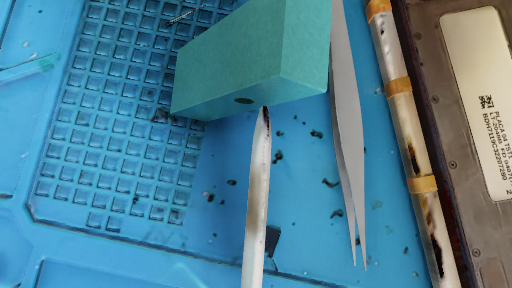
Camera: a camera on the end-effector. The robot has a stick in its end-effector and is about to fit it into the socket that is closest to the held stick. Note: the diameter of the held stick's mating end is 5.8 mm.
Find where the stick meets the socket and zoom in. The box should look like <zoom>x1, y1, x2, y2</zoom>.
<zoom>190, 60, 320, 190</zoom>
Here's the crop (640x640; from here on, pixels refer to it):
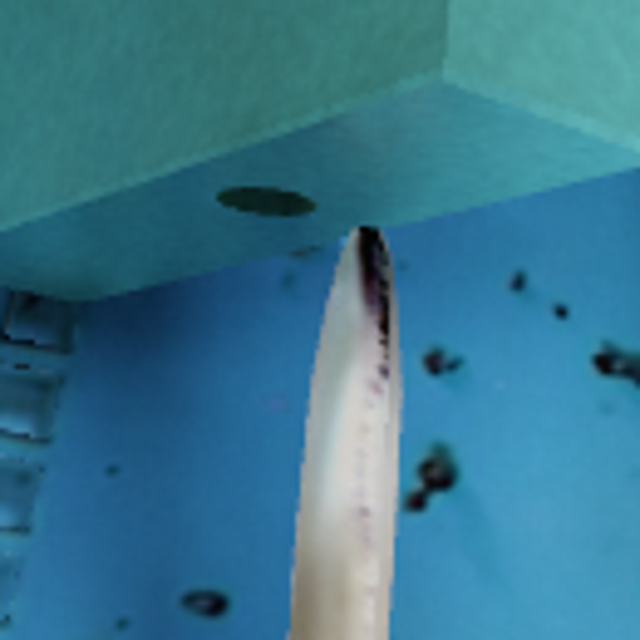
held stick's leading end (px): (368, 230)
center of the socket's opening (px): (266, 202)
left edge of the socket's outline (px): (215, 197)
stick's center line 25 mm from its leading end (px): (337, 626)
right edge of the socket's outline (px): (317, 206)
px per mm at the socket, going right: 15.2
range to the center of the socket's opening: 11.0 cm
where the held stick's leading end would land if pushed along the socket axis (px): (370, 196)
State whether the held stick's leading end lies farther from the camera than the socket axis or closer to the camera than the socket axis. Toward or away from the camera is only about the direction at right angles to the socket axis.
closer
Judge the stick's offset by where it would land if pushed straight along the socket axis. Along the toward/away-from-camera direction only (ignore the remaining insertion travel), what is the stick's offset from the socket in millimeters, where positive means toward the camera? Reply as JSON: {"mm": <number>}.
{"mm": 3.5}
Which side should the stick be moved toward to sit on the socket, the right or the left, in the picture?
left
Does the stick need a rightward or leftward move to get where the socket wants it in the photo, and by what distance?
Leftward, 6.7 mm
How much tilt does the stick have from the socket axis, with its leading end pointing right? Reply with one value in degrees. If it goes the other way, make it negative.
-0.5
